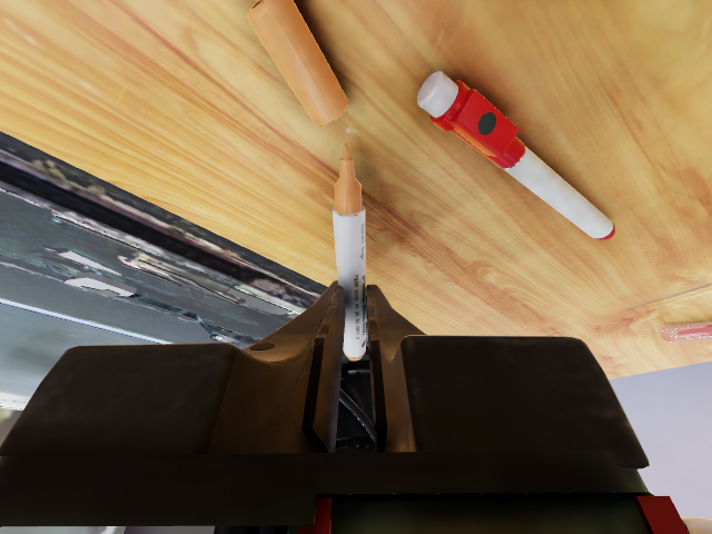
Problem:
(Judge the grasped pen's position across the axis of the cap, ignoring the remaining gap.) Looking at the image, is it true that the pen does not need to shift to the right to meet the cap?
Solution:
No

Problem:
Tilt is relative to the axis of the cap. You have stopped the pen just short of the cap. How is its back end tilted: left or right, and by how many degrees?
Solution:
Left, 30°

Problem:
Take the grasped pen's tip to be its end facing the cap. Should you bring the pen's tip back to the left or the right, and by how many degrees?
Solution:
The left, 30°

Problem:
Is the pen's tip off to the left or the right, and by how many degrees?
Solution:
The right, 30°

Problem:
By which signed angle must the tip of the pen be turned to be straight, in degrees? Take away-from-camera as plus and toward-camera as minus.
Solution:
-9°

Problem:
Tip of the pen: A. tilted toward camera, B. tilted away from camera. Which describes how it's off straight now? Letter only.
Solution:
B
